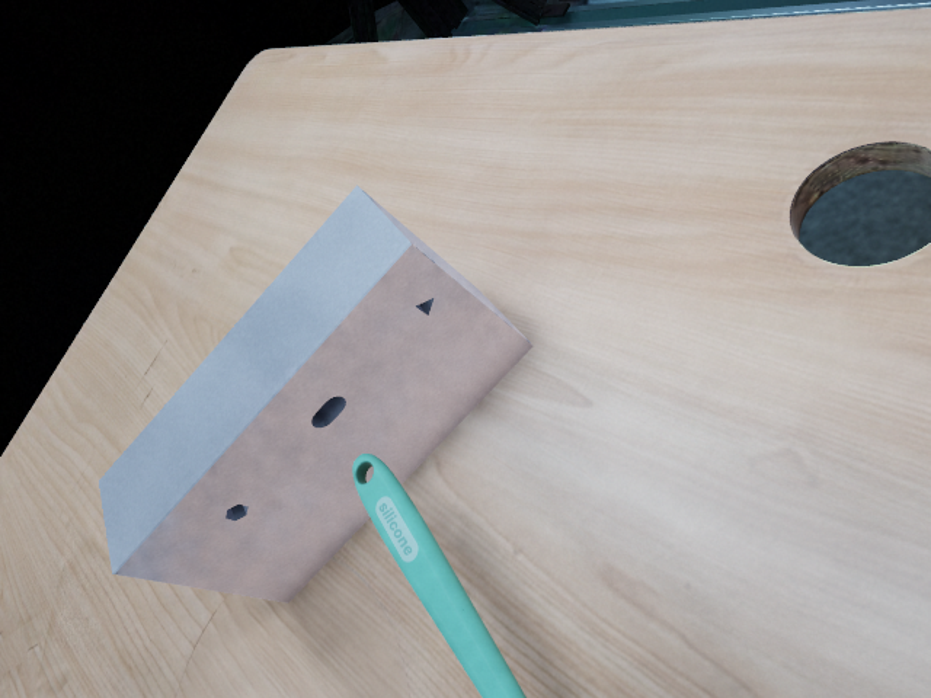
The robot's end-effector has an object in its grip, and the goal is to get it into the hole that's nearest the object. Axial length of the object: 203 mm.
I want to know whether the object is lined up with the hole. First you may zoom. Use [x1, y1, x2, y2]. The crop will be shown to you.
[210, 290, 500, 580]
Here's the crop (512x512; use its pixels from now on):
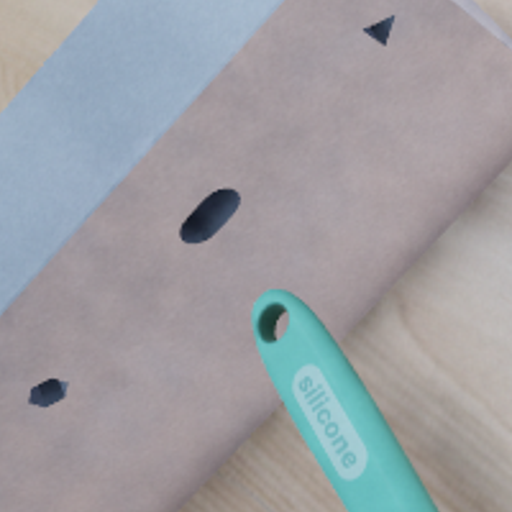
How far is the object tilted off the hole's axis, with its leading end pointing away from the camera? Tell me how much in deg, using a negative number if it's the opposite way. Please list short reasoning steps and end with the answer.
Leading end at (264, 296)
50 mm back along its center line: (389, 502)
If it were straight, that would be at (374, 496)
The difference has a component of 14.9 px away from the camera
At about 2.98 px/mm, that's 14.9 / 2.98 = 5.0 mm
Its back end leans asin(5.0 / 50) = 6° that way, so its leading end points toward the camera
=> -6
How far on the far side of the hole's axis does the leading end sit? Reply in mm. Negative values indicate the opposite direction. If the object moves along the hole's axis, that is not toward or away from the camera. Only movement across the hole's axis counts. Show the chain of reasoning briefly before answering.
Leading end at (264, 296), hole at (210, 216)
Gap along the axis ≈ 28.5 mm
Pushed straight in, it lands at (215, 206)
Its miss has a component of 6.2 px toward the camera
Scale that way ≈ 3.3 px/mm
Offset = 6.2 / 3.3 = 1.9 mm
=> -1.9
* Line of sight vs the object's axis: 56°
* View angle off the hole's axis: 45°
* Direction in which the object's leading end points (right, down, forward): [-0.52, -0.61, 0.60]
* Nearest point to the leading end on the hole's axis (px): (259, 306)
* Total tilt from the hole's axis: 6°
